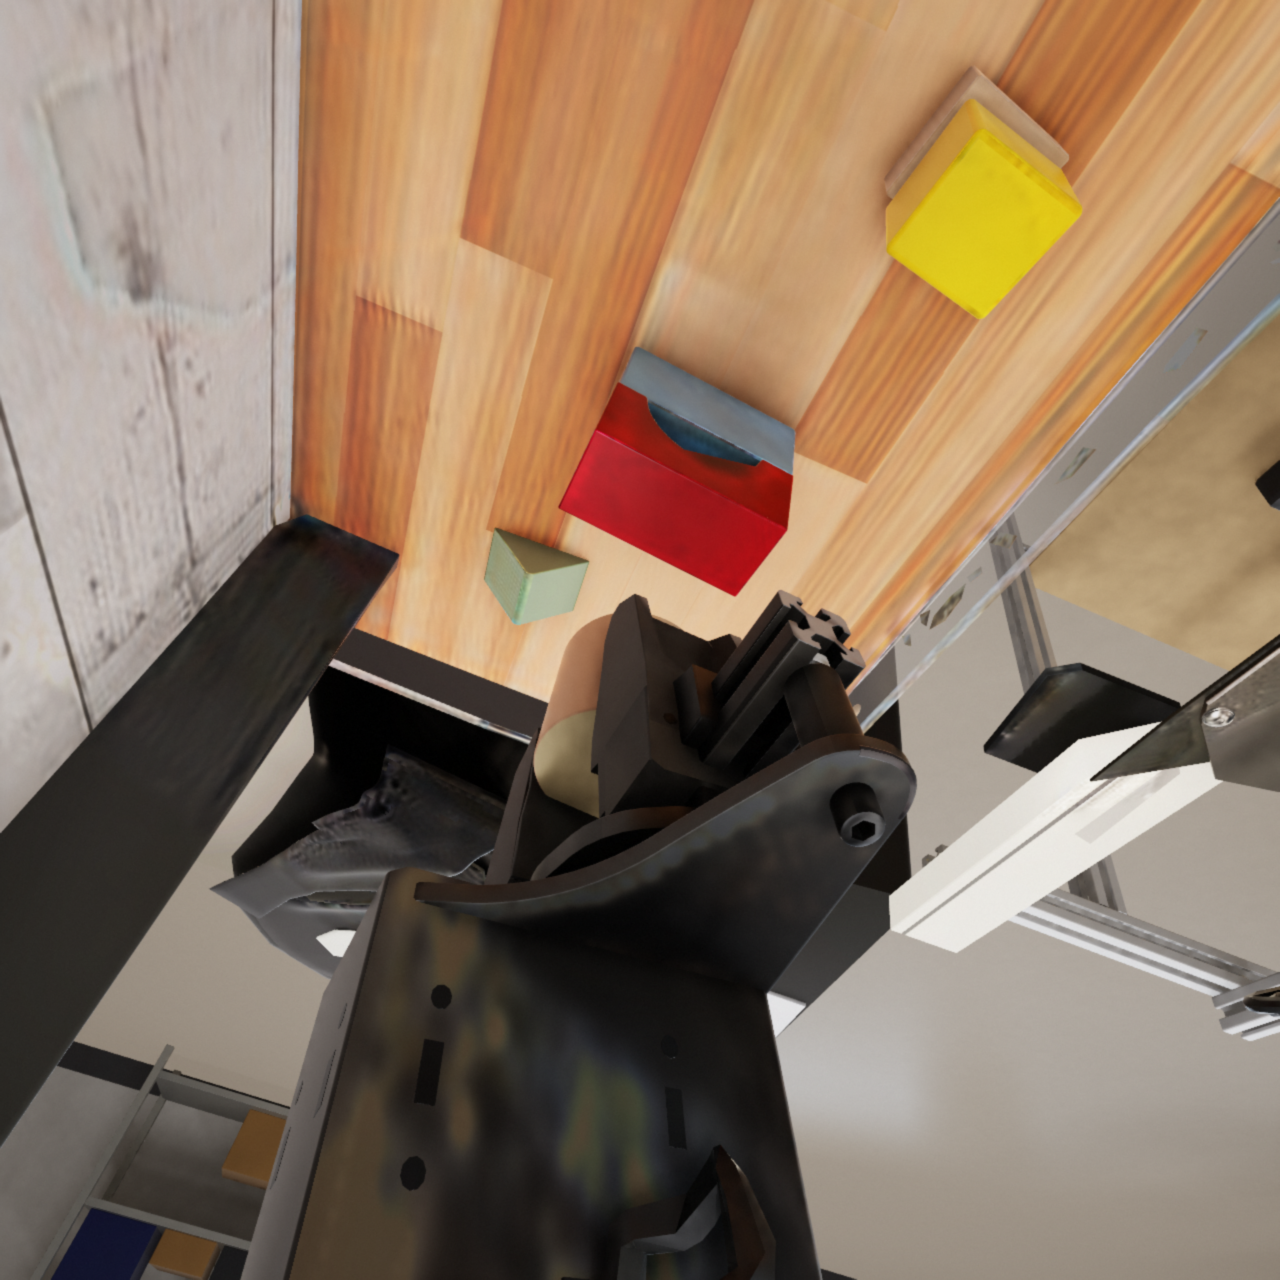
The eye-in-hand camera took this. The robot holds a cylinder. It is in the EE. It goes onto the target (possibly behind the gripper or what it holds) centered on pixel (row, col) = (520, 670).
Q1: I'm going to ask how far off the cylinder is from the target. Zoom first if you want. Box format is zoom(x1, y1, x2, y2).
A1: zoom(270, 220, 970, 920)
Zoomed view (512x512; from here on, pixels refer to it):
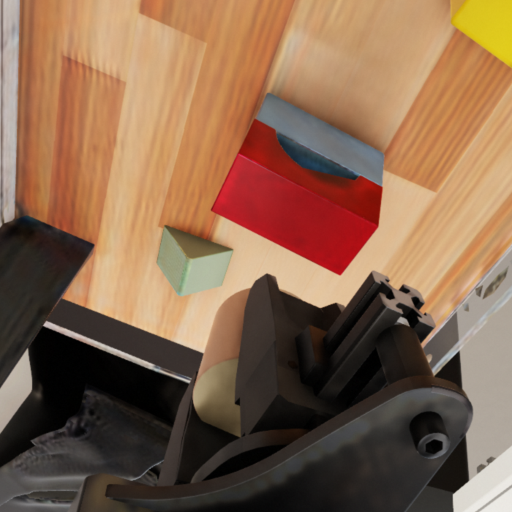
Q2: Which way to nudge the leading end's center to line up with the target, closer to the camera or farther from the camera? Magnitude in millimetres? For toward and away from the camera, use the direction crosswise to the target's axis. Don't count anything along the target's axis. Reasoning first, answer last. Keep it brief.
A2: Leading end at (266, 330), target at (292, 219)
Gap along the axis ≈ 75.2 mm
Pushed straight on, it lands at (304, 185)
Its miss has a component of 35.8 px closer to the camera
Scale that way ≈ 2.23 px/mm
Offset = 35.8 / 2.23 = 16.1 mm
=> Farther, 16.1 mm
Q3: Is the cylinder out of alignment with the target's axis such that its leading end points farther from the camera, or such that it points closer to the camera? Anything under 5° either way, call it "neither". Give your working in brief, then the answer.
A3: Leading end at (266, 330)
10 mm back along its center line: (262, 353)
If it were straight, that would be at (259, 356)
The difference has a component of 3.9 px closer to the camera
At about 2.48 px/mm, that's 3.9 / 2.48 = 1.6 mm
Its rear end leans asin(1.6 / 10) = 9° that way, so its leading end points farther from the camera
=> Farther
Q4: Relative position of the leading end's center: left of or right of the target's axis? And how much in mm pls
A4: Right, 1.0 mm
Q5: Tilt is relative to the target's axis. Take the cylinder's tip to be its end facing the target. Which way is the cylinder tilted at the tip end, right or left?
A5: Left
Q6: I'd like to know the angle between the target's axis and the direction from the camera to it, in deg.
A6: 36°
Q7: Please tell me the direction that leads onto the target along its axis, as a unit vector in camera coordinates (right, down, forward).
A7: [0.18, -0.68, 0.71]
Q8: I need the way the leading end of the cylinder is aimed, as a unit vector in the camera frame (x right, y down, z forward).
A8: [0.10, -0.58, 0.81]
